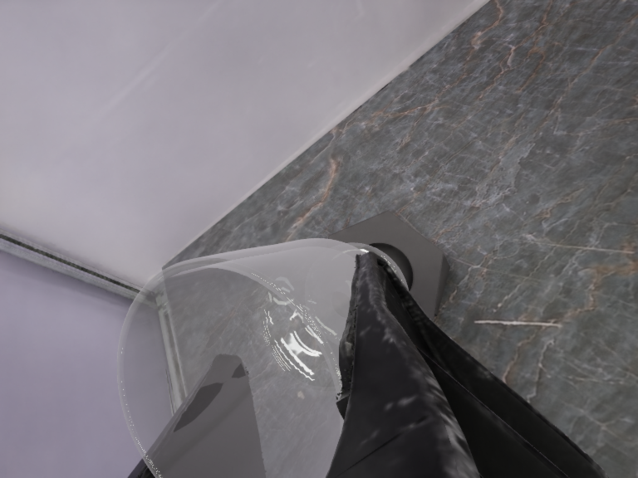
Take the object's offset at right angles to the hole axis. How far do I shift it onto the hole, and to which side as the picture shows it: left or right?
5.4 mm to the left
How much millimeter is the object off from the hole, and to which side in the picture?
5.4 mm to the right
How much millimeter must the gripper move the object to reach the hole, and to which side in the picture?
5.4 mm to the left
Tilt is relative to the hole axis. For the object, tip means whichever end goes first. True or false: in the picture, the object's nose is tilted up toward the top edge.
True
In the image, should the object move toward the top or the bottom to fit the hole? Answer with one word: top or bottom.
bottom
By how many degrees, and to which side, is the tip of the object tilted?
7° to the right
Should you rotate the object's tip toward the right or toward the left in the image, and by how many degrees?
Toward the left, 7°
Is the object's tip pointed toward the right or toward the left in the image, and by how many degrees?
Toward the right, 7°
